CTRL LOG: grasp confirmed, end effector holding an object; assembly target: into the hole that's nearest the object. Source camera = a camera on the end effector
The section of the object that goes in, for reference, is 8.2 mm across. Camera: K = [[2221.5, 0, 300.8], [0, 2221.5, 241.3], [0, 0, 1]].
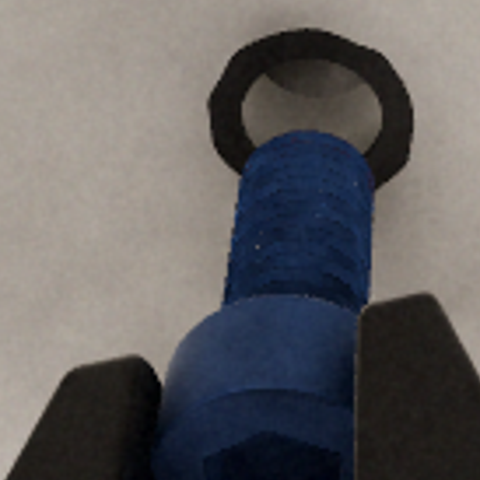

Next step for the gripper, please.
Move the object 1.5 mm nearer to the camera. Then slide it straight in.
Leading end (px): (306, 182)
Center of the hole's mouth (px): (311, 120)
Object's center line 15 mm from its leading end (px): (290, 329)
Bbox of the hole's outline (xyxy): [240, 59, 381, 179]
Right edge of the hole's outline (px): (382, 126)
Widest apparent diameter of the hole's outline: 141 px
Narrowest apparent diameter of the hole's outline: 120 px
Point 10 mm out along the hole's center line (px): (304, 210)
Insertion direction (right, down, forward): [0.05, -0.57, 0.82]
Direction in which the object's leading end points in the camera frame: [0.06, -0.56, 0.82]
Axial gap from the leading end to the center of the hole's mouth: 4.7 mm
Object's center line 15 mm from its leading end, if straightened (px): (295, 331)
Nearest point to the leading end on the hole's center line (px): (308, 161)
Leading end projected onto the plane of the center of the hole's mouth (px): (310, 141)
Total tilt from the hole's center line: 1 deg
